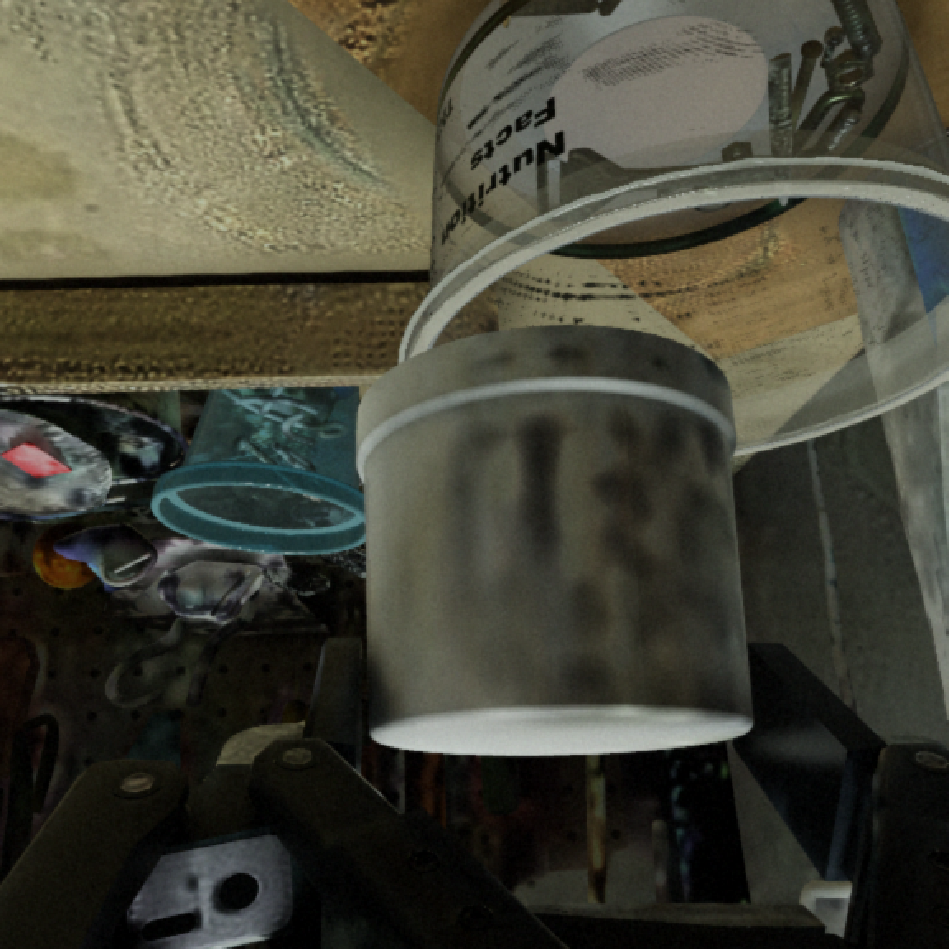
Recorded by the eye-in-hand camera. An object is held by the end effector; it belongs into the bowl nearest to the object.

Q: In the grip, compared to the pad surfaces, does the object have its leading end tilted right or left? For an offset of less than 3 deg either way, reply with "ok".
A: ok
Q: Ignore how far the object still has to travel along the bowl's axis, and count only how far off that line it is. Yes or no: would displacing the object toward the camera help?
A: No
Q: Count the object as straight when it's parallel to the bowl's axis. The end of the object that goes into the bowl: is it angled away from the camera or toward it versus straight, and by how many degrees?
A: Away from the camera, 3°
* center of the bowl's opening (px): (688, 366)
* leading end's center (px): (539, 421)
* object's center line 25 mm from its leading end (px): (547, 545)
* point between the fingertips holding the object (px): (544, 673)
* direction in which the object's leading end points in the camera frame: [-0.01, -0.93, 0.36]
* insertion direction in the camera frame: [-0.03, -0.95, 0.31]
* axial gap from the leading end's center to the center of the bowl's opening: 10.9 mm
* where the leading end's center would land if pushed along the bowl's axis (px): (535, 370)
